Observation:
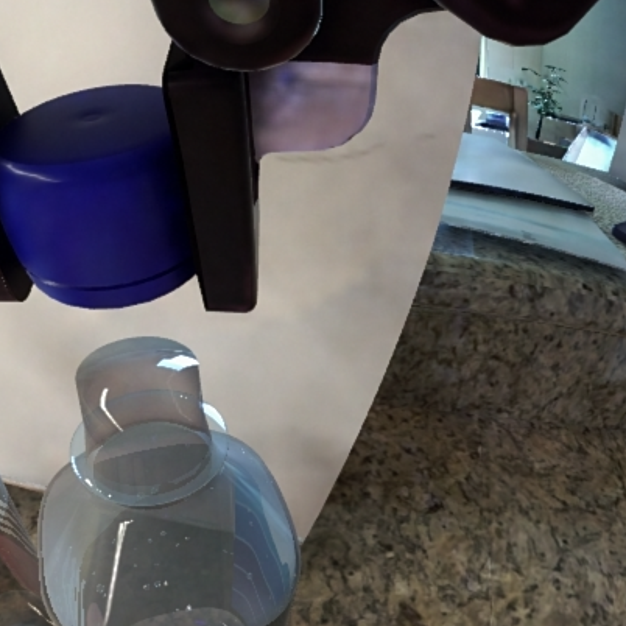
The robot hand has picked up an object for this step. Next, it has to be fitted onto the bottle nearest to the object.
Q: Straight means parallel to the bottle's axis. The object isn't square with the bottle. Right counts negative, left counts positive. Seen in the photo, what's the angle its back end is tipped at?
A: 2°
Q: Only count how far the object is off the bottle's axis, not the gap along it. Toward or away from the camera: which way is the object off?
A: Toward the camera
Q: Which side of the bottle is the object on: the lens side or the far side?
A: the lens side
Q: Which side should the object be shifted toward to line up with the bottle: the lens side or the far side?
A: the far side
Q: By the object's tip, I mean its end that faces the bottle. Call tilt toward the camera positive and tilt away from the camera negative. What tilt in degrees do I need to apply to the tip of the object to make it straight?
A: +15°
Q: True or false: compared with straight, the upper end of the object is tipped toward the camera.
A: True
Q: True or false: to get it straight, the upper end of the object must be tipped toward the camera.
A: False
